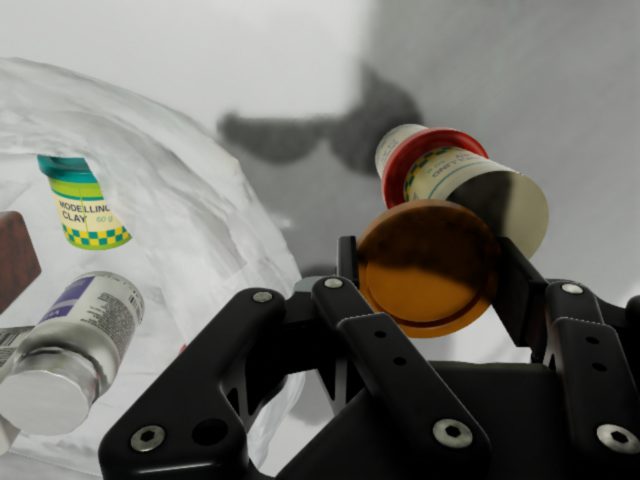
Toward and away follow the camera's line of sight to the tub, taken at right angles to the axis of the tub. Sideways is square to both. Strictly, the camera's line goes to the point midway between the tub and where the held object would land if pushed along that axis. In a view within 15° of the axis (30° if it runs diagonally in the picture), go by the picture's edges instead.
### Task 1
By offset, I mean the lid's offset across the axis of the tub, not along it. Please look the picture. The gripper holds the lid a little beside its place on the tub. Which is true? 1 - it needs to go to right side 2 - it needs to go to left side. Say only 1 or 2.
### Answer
1

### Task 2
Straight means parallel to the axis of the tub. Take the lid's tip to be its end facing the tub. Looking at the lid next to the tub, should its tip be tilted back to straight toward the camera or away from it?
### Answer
Its tip should be tilted back toward the camera.

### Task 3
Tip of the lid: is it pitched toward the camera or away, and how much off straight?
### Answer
Away, 5°

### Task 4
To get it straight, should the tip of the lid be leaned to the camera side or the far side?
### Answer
Lean it 5° to the camera side.

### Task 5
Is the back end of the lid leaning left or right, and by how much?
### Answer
Left, 5°
